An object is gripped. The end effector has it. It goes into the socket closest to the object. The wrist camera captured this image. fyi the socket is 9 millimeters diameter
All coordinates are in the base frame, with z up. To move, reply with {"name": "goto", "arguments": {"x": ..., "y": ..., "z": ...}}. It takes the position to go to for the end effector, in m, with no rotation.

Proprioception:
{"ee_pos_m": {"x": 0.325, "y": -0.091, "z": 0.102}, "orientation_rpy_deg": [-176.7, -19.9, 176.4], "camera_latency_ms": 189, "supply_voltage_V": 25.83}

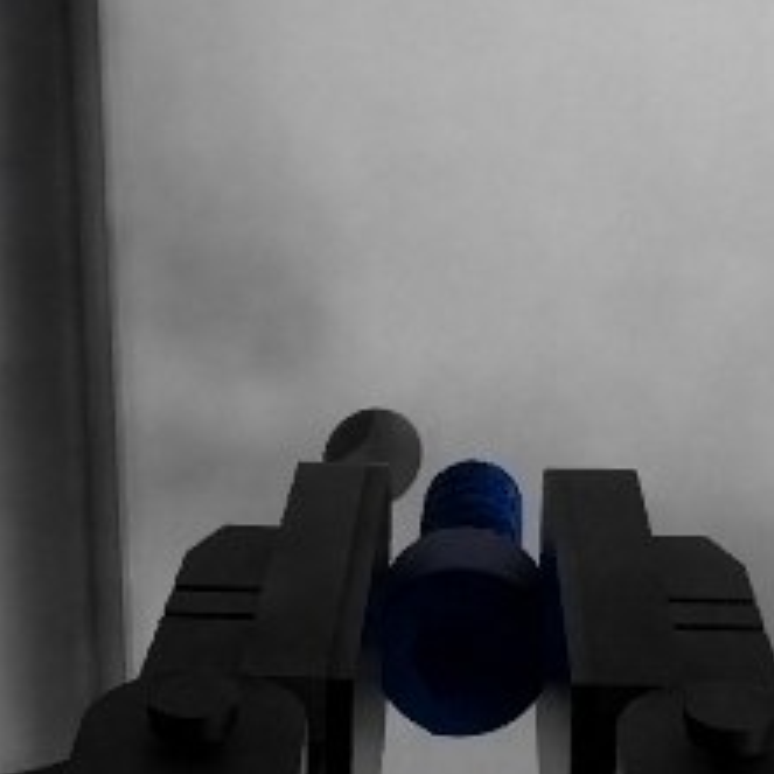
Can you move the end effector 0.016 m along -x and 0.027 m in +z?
{"name": "goto", "arguments": {"x": 0.309, "y": -0.091, "z": 0.129}}
